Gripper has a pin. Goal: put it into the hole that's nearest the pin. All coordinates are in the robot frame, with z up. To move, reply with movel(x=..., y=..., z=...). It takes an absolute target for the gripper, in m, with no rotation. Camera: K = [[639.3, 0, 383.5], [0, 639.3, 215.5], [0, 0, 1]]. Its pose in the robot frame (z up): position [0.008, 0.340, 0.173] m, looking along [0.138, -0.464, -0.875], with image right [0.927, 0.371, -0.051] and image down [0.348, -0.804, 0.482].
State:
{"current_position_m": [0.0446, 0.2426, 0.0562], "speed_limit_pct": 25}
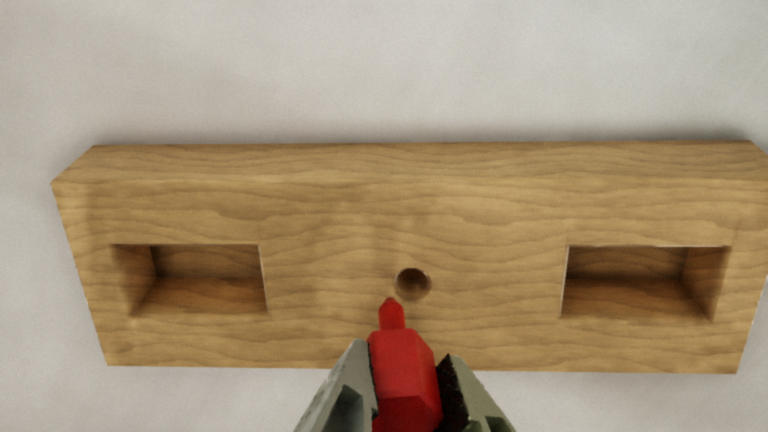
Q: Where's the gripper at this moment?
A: [0.0446, 0.2426, 0.0562]

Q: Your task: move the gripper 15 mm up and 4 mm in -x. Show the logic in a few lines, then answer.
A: Now at [0.0446, 0.2426, 0.0562]
Move by [-0.0040, 0.0000, 0.0150]
x: 0.0446 - 0.0040 = 0.0406
y: 0.2426 + 0.0000 = 0.2426
z: 0.0562 + 0.0150 = 0.0712
=> movel(x=0.0406, y=0.2426, z=0.0712)
